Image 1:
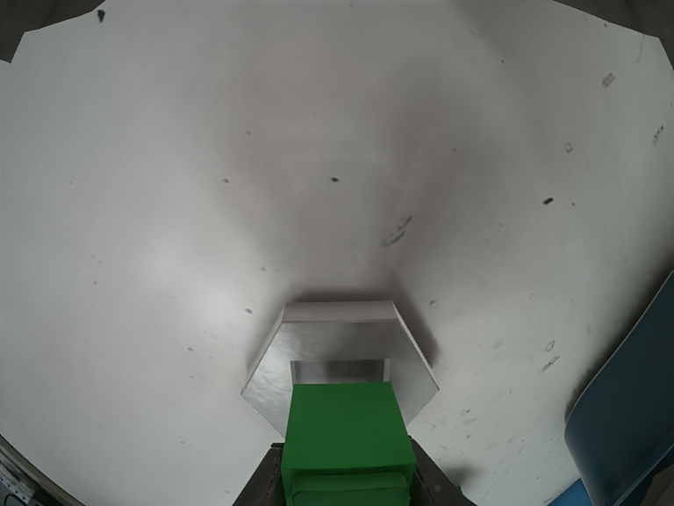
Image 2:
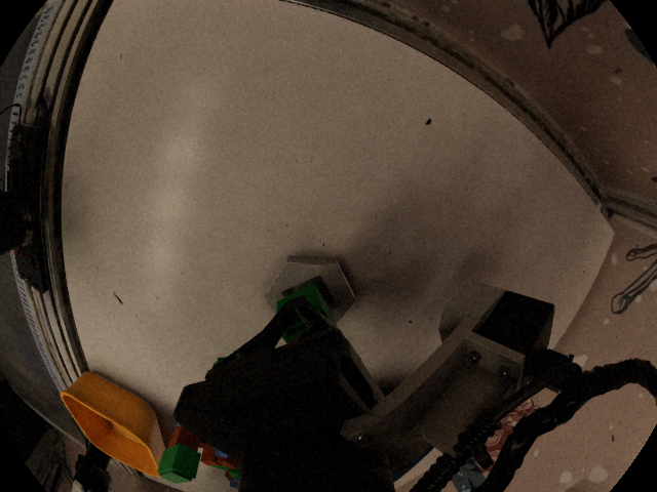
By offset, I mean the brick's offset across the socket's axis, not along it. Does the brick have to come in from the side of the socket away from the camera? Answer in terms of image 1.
Yes
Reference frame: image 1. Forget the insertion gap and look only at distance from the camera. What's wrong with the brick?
Too far from the camera.
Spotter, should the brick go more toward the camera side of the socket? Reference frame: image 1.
Yes
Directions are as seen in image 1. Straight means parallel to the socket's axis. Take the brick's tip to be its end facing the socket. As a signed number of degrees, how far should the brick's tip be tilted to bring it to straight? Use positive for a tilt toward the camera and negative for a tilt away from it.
+7°
